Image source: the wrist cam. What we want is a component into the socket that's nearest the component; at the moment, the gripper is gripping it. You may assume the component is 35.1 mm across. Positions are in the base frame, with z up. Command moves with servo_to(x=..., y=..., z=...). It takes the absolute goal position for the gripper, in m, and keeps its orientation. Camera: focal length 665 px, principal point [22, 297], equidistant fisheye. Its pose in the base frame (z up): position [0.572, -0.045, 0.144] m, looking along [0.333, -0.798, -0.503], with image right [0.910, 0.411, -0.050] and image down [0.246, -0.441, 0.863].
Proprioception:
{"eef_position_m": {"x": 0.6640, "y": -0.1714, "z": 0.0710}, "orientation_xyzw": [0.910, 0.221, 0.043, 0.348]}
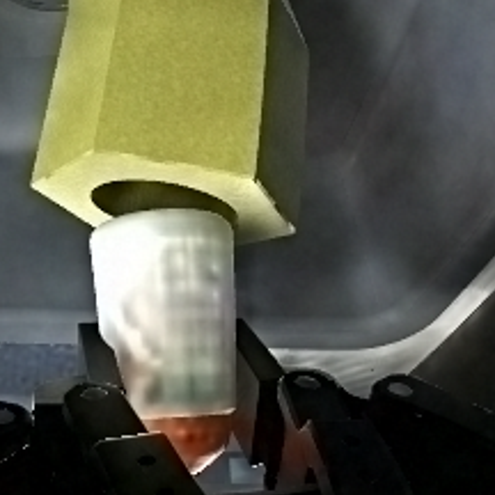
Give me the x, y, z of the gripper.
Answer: {"x": 0.6640, "y": -0.1714, "z": 0.0710}

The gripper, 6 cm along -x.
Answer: servo_to(x=0.6040, y=-0.1714, z=0.0710)
